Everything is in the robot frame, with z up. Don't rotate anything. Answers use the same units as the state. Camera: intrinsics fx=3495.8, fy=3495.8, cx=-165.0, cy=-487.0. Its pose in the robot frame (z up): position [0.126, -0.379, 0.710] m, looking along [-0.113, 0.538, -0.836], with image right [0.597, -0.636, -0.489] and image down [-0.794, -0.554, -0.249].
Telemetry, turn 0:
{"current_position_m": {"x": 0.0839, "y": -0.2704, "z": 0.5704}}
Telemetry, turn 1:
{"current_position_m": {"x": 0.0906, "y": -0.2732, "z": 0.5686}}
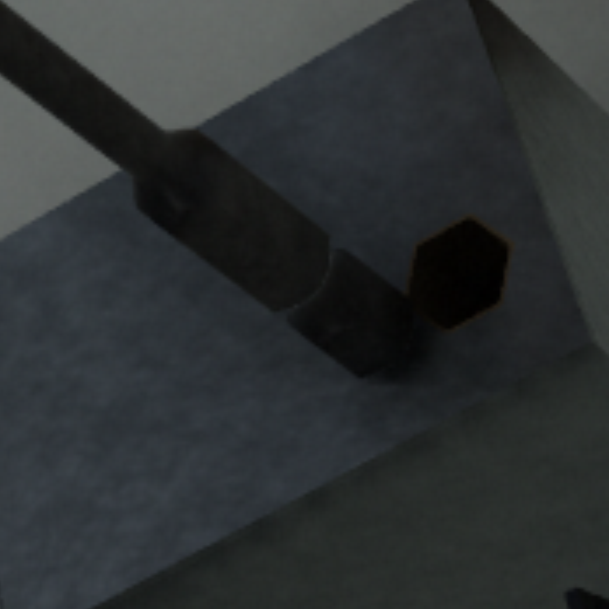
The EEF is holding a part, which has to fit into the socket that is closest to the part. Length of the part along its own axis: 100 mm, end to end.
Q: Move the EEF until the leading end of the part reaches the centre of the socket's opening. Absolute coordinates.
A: {"x": 0.0971, "y": -0.2744, "z": 0.5671}
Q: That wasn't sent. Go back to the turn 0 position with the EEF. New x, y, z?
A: {"x": 0.0839, "y": -0.2704, "z": 0.5704}
